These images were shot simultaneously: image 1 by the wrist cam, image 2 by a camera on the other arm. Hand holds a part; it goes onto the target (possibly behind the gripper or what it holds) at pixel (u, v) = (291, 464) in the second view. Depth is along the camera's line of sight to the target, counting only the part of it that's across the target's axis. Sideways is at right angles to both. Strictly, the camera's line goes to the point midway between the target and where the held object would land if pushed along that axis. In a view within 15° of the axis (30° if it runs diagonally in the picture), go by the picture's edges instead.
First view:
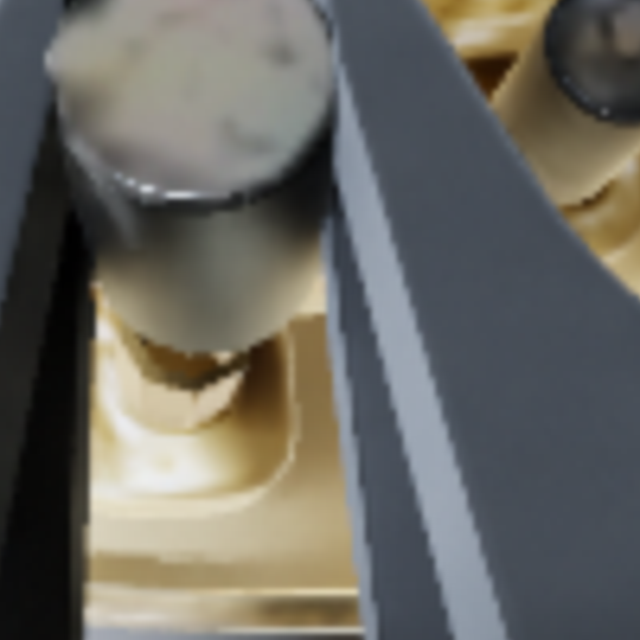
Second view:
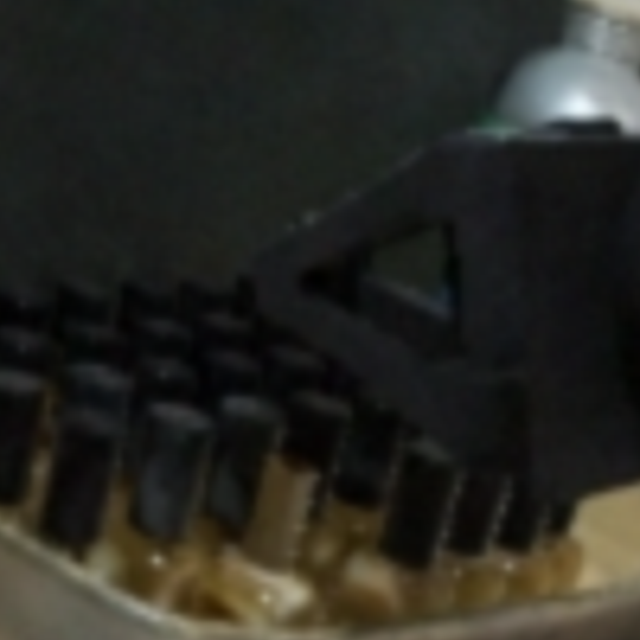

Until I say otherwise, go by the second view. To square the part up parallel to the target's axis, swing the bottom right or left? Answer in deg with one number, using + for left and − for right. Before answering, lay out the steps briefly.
Bottom at (319, 346)
10 mm back along its center line: (323, 304)
If it were straight, that would be at (329, 305)
The difference has a component of 5.5 px left
At about 4.59 px/mm, that's 5.5 / 4.59 = 1.2 mm
Its rear end leans asin(1.2 / 10) = 7° that way, so its bottom points right
=> +7

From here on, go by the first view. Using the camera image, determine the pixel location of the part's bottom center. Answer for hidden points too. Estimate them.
(206, 247)

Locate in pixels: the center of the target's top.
(187, 326)

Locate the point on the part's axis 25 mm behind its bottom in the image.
(196, 102)

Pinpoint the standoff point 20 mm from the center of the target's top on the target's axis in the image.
(199, 277)

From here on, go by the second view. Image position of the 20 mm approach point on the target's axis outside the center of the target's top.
(311, 385)

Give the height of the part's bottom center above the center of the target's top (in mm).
29.4 mm

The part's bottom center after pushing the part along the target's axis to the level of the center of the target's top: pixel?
(291, 464)

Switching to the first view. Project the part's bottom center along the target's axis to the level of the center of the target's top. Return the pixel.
(187, 326)

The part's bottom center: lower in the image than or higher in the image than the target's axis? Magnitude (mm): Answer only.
Higher, 0.1 mm

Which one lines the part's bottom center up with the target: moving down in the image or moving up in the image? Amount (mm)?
Down, 0.1 mm
